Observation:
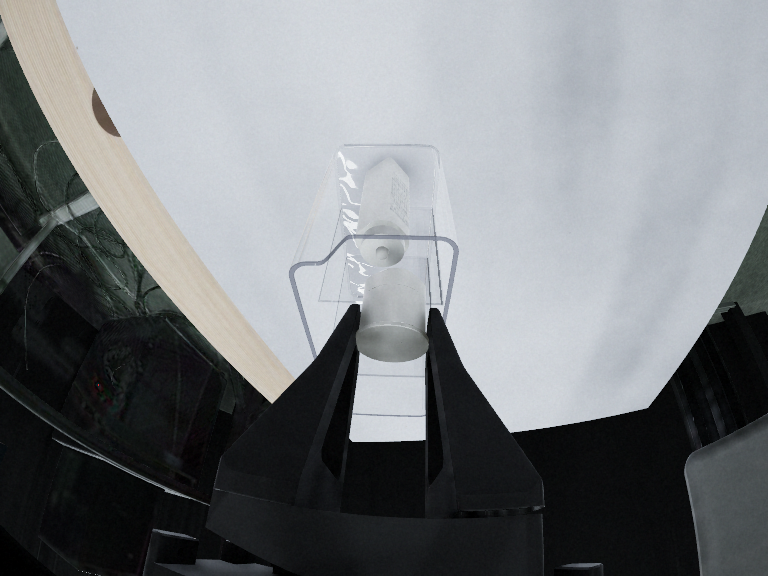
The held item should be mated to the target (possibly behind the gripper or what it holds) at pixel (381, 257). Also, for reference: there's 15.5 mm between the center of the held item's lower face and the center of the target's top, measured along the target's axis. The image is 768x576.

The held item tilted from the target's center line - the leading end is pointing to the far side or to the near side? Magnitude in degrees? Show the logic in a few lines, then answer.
If it were straight, the held item would be seen about 47° from end-on
It's seen about 51° from end-on
Its rear end leans 51 - 47 = 4° to the far side, so its leading end points to the near side
Answer: near side, 4°
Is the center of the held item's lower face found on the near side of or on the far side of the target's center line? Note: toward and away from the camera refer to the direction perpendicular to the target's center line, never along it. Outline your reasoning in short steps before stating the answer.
Leading end at (395, 288), target at (381, 257)
Gap along the axis ≈ 15.5 mm
Pushed straight on, it lands at (396, 261)
Its miss has a component of 3.8 px to the far side
Scale that way ≈ 1.74 px/mm
Offset = 3.8 / 1.74 = 2.2 mm
Answer: far side
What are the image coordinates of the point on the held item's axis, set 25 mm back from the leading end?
(391, 342)
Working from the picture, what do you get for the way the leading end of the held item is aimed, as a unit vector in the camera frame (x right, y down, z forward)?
[0.07, -0.78, 0.63]
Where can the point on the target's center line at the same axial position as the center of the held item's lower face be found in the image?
(379, 283)
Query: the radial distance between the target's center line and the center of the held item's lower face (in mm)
6.6 mm
